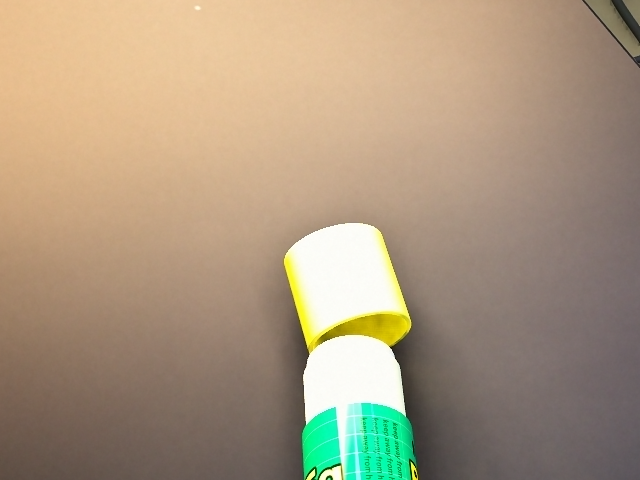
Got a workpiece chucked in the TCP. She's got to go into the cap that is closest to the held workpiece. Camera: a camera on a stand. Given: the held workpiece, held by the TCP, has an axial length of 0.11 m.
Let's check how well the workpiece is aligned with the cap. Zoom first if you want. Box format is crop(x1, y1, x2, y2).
crop(230, 250, 460, 480)
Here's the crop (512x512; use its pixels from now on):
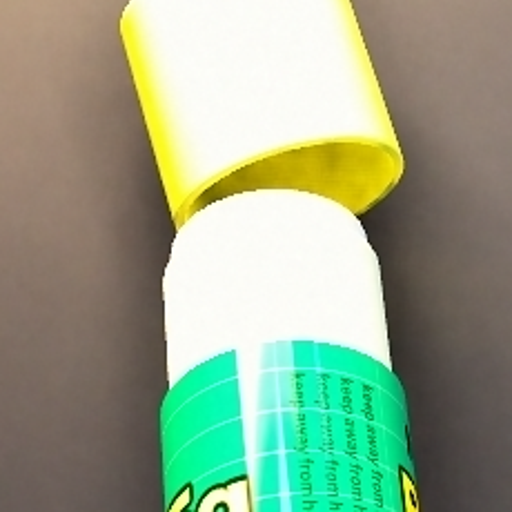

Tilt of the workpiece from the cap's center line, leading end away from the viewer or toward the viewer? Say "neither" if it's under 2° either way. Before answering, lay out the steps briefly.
If it were straight, the workpiece would be seen about 68° from end-on
It's seen about 53° from end-on
Its rear end leans 68 - 53 = 15° toward the viewer, so its leading end points away from the viewer
Answer: Away

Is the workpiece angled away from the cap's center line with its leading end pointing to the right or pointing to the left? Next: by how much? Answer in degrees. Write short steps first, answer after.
Leading end at [268, 247]
30 mm back along its center line: [286, 449]
If it were straight, that would be at [335, 467]
The difference has a component of 40.9 px to the left
At about 8.33 px/mm, that's 40.9 / 8.33 = 4.9 mm
Its rear end leans asin(4.9 / 30) = 9° that way, so its leading end points to the right
Answer: 9° right

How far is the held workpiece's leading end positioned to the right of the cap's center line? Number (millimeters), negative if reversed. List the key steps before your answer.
Leading end at [268, 247], cap at [290, 196]
Gap along the axis ≈ 5.6 mm
Pushed straight in, it lands at [256, 207]
Its miss has a component of 35.0 px to the left
Scale that way ≈ 7.9 px/mm
Offset = 35.0 / 7.9 = 4.4 mm
Answer: -4.4

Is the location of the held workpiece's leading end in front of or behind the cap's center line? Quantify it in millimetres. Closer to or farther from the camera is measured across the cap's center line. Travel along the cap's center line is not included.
0.4 mm behind

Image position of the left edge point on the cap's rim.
[185, 228]

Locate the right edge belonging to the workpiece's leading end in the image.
[365, 231]

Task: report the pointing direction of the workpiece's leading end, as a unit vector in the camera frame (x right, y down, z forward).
[-0.05, -0.74, 0.67]

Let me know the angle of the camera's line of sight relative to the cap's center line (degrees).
67

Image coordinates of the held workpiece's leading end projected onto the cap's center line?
[302, 235]

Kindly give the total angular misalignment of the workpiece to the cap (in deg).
18
